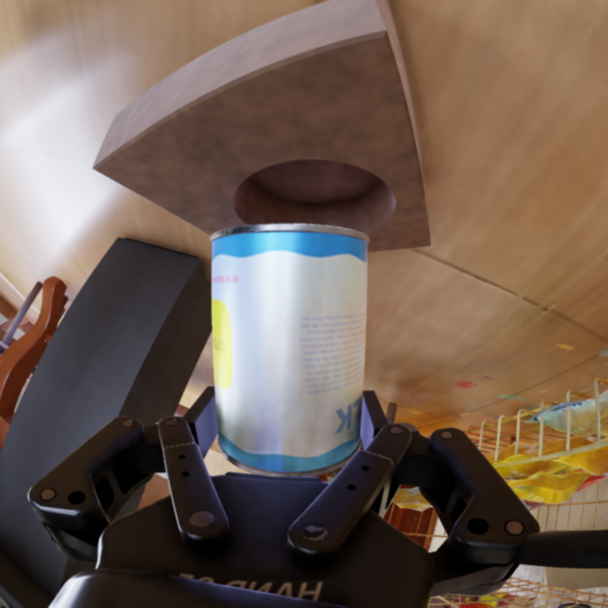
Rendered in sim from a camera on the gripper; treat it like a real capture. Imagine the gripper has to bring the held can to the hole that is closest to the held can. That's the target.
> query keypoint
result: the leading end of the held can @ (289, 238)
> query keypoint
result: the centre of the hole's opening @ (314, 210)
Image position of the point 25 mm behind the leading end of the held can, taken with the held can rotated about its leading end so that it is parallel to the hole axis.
(287, 289)
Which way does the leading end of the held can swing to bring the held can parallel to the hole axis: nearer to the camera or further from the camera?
further
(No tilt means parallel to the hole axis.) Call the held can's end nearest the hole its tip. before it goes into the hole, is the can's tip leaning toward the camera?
yes
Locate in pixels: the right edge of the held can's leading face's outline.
(367, 239)
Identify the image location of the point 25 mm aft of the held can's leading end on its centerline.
(289, 290)
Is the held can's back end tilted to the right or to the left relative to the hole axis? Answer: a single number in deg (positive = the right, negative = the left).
1
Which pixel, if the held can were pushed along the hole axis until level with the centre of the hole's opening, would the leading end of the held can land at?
(290, 215)
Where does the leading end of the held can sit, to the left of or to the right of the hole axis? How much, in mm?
left, 11.0 mm
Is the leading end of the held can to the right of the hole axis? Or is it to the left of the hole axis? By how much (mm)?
left, 11.0 mm
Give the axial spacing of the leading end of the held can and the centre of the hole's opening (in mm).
12.4 mm
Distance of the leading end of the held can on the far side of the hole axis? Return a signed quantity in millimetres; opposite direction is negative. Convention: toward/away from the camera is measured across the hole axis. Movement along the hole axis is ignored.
5.6
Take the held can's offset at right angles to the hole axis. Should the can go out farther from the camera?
No
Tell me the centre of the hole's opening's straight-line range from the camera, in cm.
14.7 cm
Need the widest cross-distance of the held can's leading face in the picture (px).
158 px
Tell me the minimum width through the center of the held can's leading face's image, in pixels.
24 px
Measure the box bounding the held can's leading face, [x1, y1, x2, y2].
[210, 222, 368, 247]
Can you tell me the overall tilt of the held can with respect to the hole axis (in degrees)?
16°
